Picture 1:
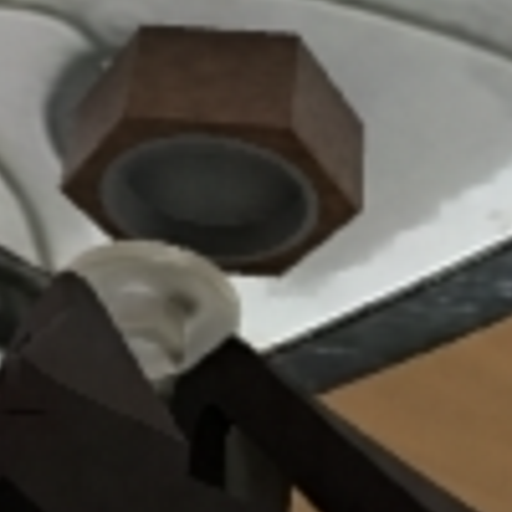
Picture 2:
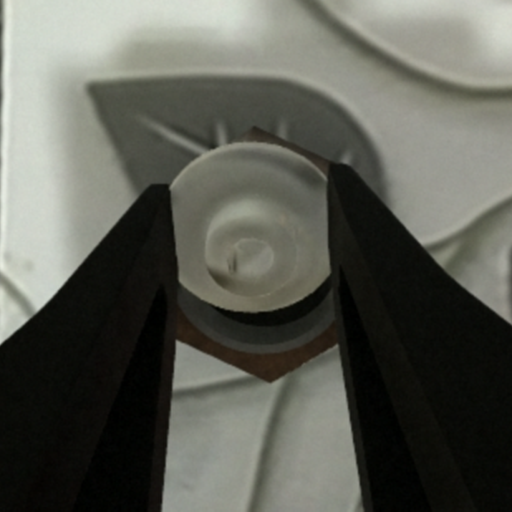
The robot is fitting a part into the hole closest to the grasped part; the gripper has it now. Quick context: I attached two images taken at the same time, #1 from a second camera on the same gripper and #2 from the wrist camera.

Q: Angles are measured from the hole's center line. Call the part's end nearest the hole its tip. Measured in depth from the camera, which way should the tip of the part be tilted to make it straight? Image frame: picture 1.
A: Toward the camera
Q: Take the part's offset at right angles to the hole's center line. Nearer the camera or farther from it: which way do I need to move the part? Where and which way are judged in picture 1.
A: Nearer the camera.
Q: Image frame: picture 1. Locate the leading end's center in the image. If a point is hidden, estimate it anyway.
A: (149, 299)
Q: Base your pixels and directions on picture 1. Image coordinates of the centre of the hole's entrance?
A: (208, 204)
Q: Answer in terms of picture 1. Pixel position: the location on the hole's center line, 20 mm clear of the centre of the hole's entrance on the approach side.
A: (194, 312)
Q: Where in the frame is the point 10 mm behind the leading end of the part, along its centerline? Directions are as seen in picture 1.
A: (140, 347)
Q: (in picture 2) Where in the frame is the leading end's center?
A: (251, 223)
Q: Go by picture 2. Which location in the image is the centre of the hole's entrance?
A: (257, 270)
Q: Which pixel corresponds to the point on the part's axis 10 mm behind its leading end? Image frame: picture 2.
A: (250, 255)
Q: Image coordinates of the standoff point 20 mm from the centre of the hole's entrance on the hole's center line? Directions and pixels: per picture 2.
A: (245, 327)
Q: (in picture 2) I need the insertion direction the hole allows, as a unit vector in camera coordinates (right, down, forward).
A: [0.10, -0.19, 0.98]
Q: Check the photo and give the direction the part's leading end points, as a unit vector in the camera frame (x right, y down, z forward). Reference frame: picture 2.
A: [0.01, -0.32, 0.95]
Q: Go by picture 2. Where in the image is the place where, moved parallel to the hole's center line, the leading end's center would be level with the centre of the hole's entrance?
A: (258, 199)
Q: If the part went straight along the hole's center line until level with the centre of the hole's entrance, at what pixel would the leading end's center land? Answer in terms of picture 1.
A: (158, 240)
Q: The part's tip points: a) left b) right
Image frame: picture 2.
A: a
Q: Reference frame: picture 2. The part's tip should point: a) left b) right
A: b
